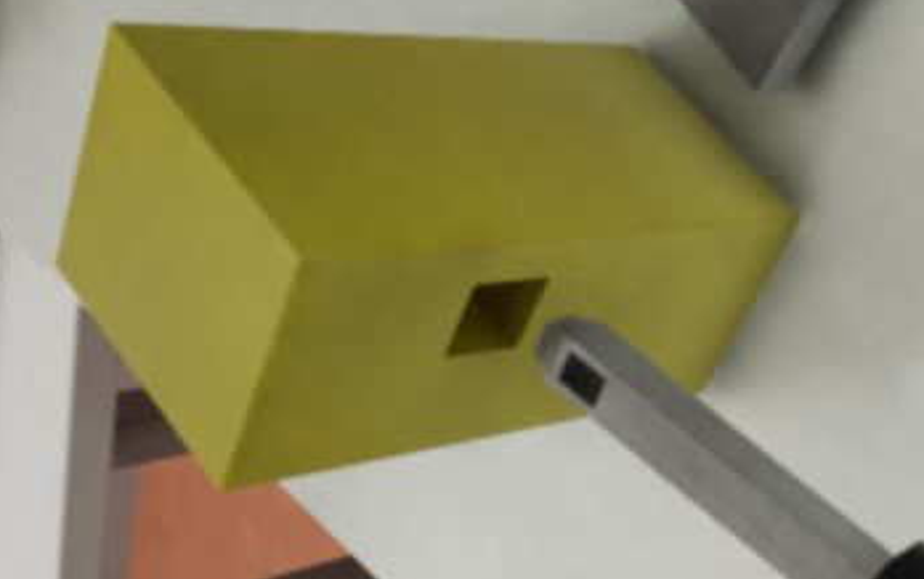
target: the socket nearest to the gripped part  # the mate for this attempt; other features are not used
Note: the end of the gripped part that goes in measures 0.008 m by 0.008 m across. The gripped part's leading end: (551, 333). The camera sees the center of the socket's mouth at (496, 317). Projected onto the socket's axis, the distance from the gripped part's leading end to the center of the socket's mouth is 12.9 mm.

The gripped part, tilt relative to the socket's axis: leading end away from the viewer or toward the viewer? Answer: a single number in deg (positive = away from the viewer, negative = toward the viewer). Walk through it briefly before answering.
If it were straight, the gripped part would be seen about 59° from end-on
It's seen about 63° from end-on
Its back end leans 63 - 59 = 4° away from the viewer, so its leading end points toward the viewer
So: -4
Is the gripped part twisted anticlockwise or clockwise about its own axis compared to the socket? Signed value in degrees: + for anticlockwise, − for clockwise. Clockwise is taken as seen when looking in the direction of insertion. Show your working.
Across its leading end, its midline runs from (543, 351) to (558, 314)
Matched to the socket, that would run from (544, 350) to (558, 315)
So it's rolled about 2° clockwise
So: -2
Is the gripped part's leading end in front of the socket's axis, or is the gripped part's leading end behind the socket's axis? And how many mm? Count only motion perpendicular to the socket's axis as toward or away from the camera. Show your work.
Leading end at (551, 333), socket at (496, 317)
Gap along the axis ≈ 12.9 mm
Pushed straight in, it lands at (496, 270)
Its miss has a component of 36.2 px toward the viewer
Scale that way ≈ 4.09 px/mm
Offset = 36.2 / 4.09 = 8.9 mm
So: In front, 8.9 mm
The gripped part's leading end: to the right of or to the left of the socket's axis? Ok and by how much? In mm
Right, 4.3 mm
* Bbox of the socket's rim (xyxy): [443, 276, 549, 358]
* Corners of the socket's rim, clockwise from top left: (474, 285), (549, 276), (517, 347), (443, 358)
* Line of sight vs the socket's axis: 57 degrees
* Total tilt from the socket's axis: 10 degrees
